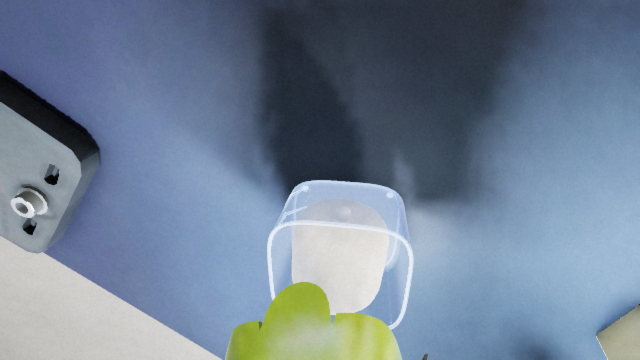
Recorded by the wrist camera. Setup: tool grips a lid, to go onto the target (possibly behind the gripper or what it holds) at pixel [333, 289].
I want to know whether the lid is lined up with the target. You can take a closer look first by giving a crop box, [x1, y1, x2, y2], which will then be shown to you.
[250, 200, 410, 360]
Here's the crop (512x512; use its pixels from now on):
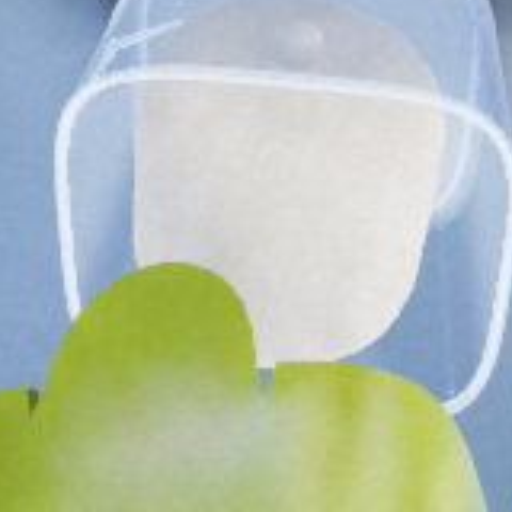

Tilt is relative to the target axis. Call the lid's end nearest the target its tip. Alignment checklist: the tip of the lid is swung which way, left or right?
left

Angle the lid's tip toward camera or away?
away

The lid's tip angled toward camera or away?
toward

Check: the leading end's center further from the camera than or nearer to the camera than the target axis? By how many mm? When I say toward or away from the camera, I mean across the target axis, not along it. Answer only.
further, 2.4 mm

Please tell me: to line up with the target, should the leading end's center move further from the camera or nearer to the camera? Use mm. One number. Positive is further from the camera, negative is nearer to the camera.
-2.4

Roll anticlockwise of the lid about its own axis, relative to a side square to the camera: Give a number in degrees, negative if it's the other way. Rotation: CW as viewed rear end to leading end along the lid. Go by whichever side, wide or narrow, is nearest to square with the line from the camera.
+18

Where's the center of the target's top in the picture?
(266, 286)

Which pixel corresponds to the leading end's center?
(240, 416)

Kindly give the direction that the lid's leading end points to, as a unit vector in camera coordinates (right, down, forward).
[0.08, -0.61, 0.79]

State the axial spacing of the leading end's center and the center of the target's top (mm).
13.6 mm

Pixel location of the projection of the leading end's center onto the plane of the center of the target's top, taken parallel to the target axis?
(258, 302)
